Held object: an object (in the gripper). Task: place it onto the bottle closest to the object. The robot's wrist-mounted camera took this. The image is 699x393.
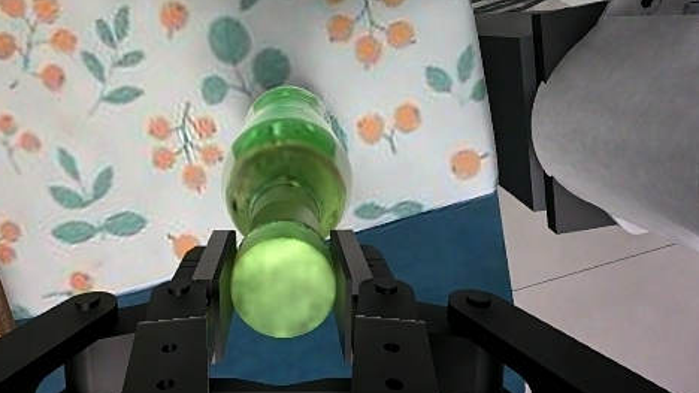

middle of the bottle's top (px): (284, 233)
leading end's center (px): (283, 265)
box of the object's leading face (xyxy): [234, 218, 332, 311]
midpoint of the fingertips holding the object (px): (283, 268)
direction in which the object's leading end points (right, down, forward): [0.02, -0.13, 0.99]
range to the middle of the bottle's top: 17.8 cm
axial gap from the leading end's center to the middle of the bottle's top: 23.4 mm
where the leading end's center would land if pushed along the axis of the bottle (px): (284, 234)
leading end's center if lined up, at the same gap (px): (283, 265)
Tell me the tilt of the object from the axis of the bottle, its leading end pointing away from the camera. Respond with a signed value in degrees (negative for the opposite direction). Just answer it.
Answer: 5
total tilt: 5°
